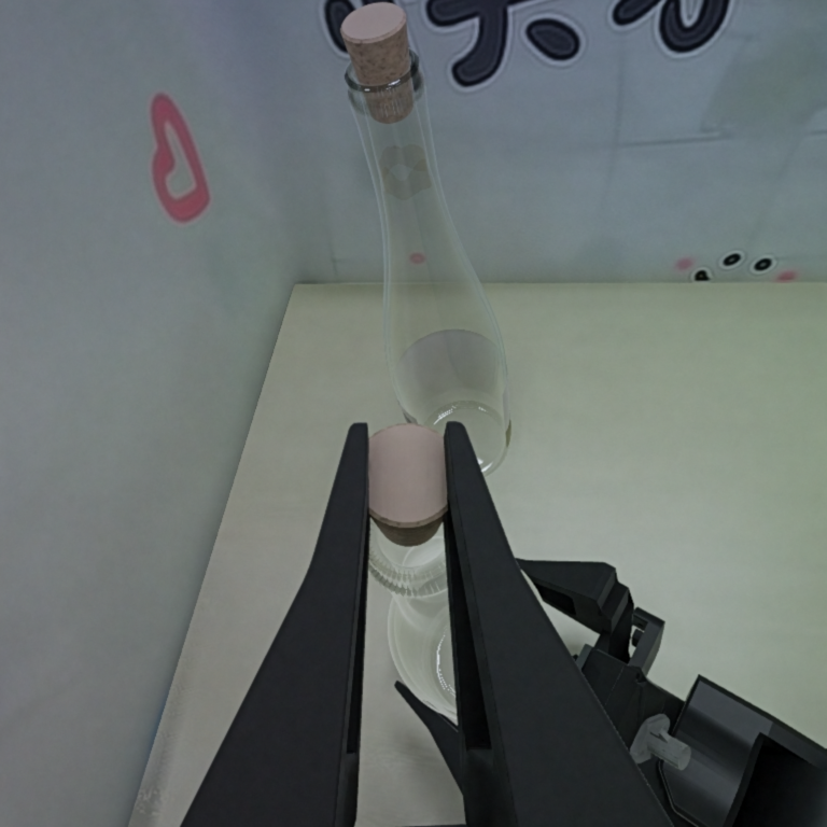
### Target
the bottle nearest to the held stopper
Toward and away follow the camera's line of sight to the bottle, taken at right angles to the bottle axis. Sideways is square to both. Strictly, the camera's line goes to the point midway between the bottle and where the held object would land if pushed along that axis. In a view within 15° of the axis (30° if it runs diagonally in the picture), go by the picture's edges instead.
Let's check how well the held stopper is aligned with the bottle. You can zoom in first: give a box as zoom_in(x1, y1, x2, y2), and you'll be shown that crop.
zoom_in(300, 440, 480, 620)
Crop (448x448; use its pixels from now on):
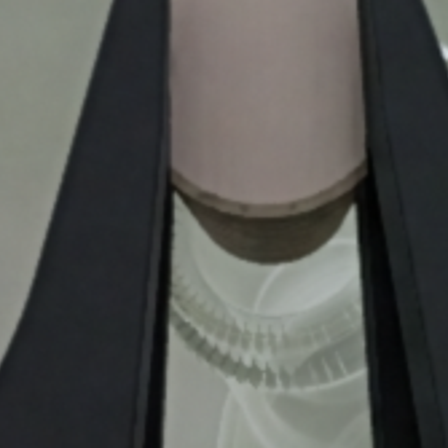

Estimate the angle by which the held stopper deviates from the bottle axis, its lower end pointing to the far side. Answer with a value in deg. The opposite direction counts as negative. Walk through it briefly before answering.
If it were straight, the held stopper would be seen about 22° from end-on
It's seen about 15° from end-on
Its back end leans 22 - 15 = 7° to the near side, so its lower end points to the far side
So: 7

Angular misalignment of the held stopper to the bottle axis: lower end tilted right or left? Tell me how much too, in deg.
6 degrees left

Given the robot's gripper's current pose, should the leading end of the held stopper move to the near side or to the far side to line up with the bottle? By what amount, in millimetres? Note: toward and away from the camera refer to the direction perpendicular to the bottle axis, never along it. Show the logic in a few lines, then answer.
Lower end at [271, 185], bottle at [275, 210]
Gap along the axis ≈ 2.2 mm
Pushed straight in, it lands at [275, 192]
Its miss has a component of 15.5 px to the far side
Scale that way ≈ 9.08 px/mm
Offset = 15.5 / 9.08 = 1.7 mm
So: 1.7 mm to the near side
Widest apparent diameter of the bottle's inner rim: 214 px
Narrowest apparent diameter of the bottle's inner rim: 200 px
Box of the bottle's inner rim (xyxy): [172, 110, 381, 316]
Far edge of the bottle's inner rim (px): [229, 123]
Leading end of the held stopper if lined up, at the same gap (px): [271, 203]
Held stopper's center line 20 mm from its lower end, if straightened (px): [233, 112]
